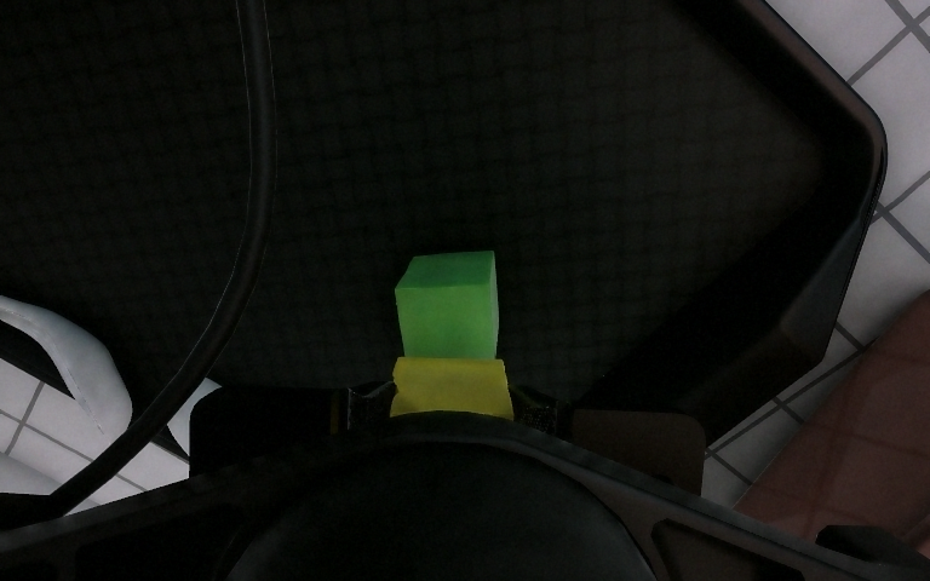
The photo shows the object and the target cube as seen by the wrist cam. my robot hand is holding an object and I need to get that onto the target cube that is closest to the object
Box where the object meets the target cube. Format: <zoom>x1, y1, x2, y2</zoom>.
<zoom>320, 270, 560, 510</zoom>
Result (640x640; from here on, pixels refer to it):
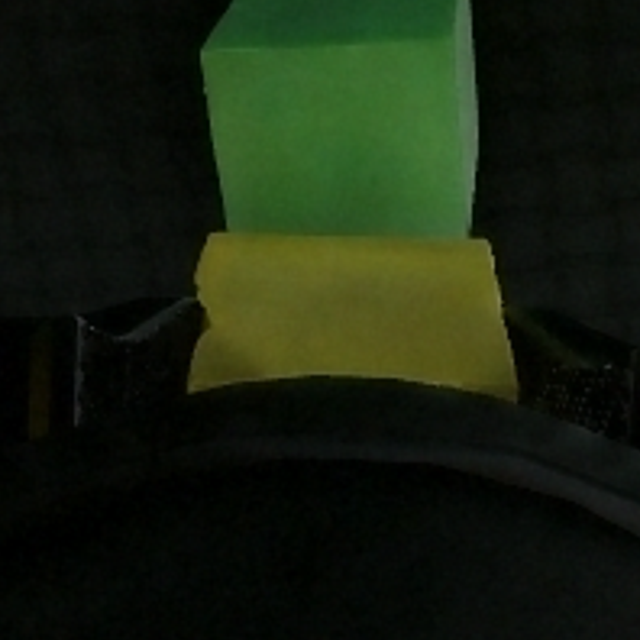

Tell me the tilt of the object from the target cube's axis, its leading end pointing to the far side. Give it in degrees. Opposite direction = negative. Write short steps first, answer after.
If it were straight, the object would be seen about 39° from end-on
It's seen about 29° from end-on
Its tail end leans 39 - 29 = 10° to the near side, so its leading end points to the far side
Answer: 10

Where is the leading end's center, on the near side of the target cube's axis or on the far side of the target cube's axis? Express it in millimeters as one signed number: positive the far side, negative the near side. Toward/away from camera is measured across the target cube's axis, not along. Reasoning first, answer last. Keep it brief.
Leading end at (347, 351), target cube at (336, 159)
Gap along the axis ≈ 21.1 mm
Pushed straight on, it lands at (364, 258)
Its miss has a component of 91.1 px to the far side
Scale that way ≈ 6.08 px/mm
Offset = 91.1 / 6.08 = 15.0 mm
Answer: 15.0

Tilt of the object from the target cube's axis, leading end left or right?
Left

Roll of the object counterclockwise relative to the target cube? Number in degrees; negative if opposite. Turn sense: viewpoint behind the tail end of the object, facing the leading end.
-7

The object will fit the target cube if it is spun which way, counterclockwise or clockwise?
counterclockwise
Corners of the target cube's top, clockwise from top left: (195, 53), (452, 40), (470, 259), (231, 266)
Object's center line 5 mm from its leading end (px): (346, 372)
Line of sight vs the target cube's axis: 30 degrees
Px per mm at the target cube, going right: 7.3
